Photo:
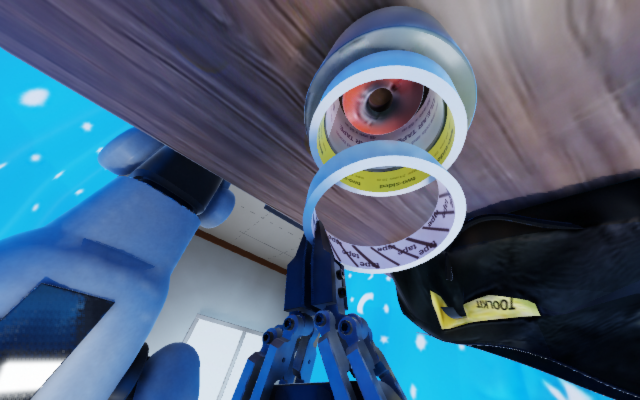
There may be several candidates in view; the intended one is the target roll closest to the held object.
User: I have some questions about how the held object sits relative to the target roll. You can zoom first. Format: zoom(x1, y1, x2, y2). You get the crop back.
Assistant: zoom(270, 0, 600, 330)
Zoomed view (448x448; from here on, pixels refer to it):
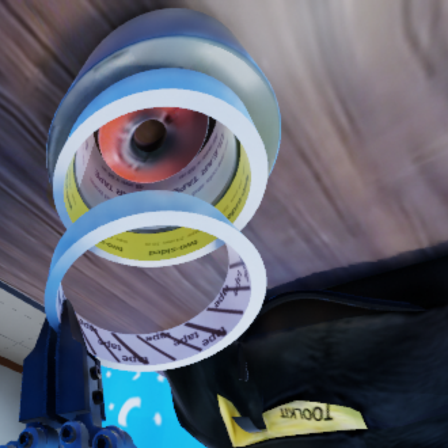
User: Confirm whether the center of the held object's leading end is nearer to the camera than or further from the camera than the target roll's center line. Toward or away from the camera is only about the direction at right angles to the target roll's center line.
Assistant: Further
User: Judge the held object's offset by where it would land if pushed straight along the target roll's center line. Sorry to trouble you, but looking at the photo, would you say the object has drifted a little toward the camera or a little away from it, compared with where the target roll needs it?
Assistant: away
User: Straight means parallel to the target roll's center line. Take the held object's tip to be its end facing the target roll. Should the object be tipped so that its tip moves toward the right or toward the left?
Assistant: Its tip should move toward the right.
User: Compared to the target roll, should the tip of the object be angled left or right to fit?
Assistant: Right.
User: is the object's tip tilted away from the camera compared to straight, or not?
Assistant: yes
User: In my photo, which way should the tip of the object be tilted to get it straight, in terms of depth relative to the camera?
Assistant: Toward the camera
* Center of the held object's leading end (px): (140, 280)
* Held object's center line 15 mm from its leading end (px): (145, 299)
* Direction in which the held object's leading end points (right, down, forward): [0.07, -0.59, 0.81]
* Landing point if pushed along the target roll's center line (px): (142, 250)
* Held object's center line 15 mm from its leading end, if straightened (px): (139, 304)
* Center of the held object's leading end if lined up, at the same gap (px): (145, 234)
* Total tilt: 18°
